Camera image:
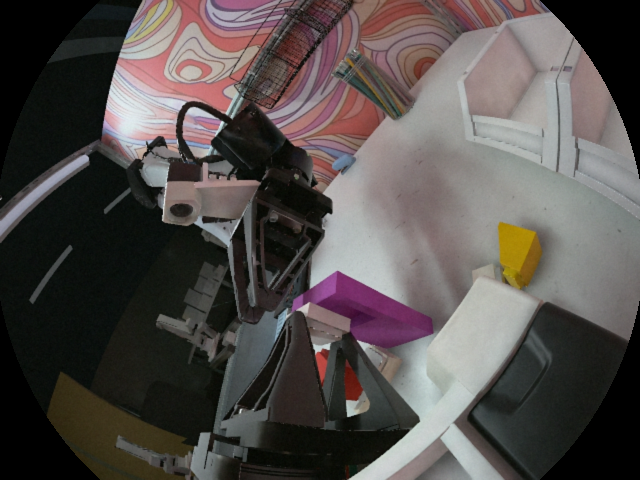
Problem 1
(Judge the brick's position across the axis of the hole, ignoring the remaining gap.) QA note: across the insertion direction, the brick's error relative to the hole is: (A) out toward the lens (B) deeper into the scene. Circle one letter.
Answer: A

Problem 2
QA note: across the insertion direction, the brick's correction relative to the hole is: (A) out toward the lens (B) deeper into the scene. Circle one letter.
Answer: B

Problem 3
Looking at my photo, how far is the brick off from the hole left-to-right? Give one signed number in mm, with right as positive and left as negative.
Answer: -18.2 mm

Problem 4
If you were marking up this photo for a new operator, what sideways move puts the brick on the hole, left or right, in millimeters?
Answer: Right, 18.2 mm

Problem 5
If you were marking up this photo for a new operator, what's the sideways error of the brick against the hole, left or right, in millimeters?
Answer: Left, 18.2 mm
